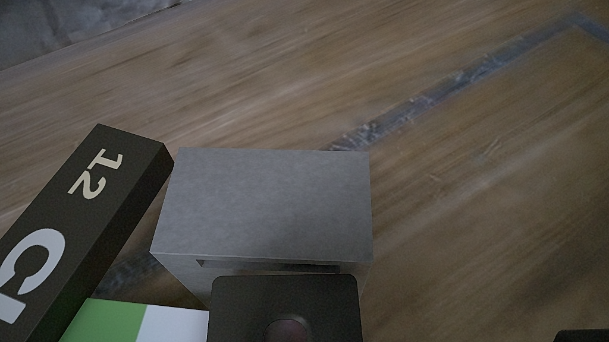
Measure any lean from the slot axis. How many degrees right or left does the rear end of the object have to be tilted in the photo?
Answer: 5° left.

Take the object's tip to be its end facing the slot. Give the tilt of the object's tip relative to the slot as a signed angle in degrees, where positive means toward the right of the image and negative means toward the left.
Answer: -5°

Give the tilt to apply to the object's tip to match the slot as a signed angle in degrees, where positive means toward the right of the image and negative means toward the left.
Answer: +5°

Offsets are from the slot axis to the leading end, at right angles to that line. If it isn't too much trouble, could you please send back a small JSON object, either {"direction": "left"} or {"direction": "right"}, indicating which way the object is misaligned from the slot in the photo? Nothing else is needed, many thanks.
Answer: {"direction": "right"}
